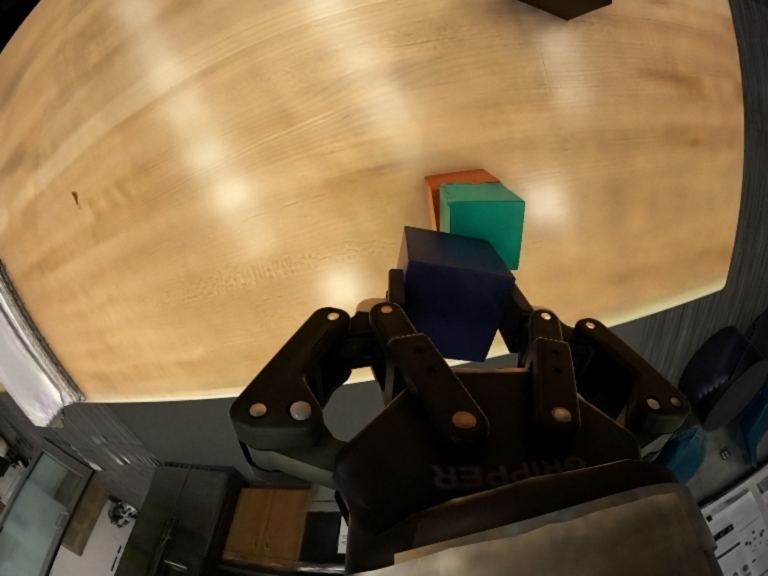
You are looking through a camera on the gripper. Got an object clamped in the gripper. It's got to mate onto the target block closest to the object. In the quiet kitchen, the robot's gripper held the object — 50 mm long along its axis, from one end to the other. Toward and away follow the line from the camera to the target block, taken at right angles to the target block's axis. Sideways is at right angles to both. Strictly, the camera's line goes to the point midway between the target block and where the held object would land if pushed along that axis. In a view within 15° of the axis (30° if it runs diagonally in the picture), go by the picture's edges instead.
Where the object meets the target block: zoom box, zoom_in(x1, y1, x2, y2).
zoom_in(280, 90, 610, 420)
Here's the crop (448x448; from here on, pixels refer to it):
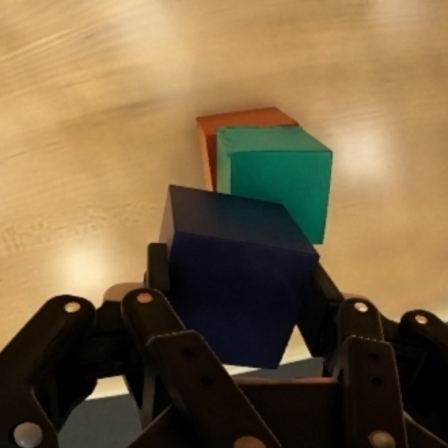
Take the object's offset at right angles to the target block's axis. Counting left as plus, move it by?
-33.6 mm
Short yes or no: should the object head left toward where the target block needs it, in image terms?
No
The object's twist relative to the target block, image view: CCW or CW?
CW
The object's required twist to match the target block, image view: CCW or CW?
CCW
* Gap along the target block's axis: 1.9 mm
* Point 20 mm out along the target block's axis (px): (291, 219)
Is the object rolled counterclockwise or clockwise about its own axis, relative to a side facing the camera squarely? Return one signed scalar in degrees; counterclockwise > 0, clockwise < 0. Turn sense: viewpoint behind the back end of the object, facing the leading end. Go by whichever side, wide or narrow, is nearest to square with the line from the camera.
-27
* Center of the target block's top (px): (279, 200)
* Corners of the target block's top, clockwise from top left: (226, 150), (334, 150), (324, 245), (225, 249)
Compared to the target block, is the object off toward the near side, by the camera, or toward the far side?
Toward the far side, 6.6 mm.
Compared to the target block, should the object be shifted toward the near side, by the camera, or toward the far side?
Toward the near side, 6.6 mm.
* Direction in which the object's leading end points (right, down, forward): [0.02, -0.47, 0.88]
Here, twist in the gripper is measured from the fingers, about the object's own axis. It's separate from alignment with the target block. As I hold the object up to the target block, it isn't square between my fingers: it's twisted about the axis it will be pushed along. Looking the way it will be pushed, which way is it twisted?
Clockwise
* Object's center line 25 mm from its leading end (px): (222, 274)
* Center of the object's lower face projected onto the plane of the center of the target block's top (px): (214, 244)
